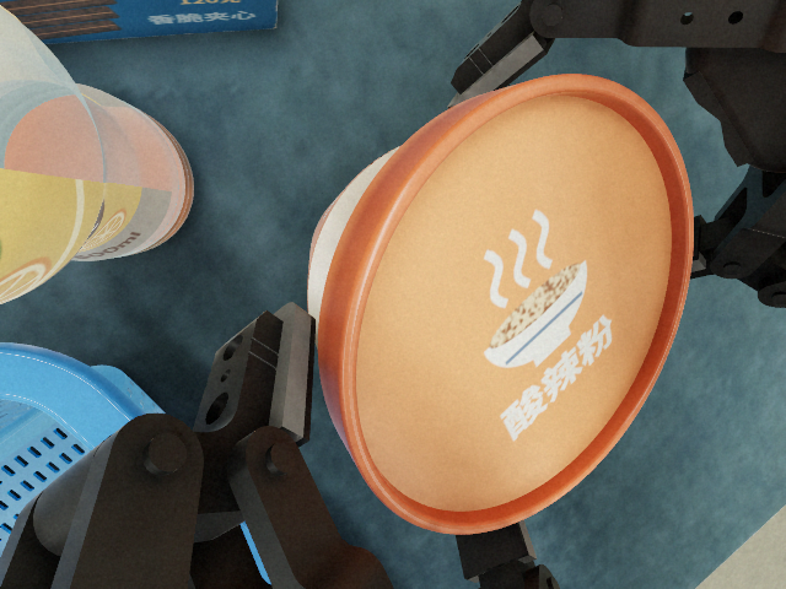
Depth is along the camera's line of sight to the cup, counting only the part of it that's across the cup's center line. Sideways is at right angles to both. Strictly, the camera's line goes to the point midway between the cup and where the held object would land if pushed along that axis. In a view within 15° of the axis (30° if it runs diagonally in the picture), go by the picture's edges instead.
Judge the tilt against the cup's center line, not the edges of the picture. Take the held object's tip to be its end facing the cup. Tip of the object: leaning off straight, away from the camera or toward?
Toward
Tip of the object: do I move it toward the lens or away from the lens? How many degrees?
Away from the lens, 14.4°
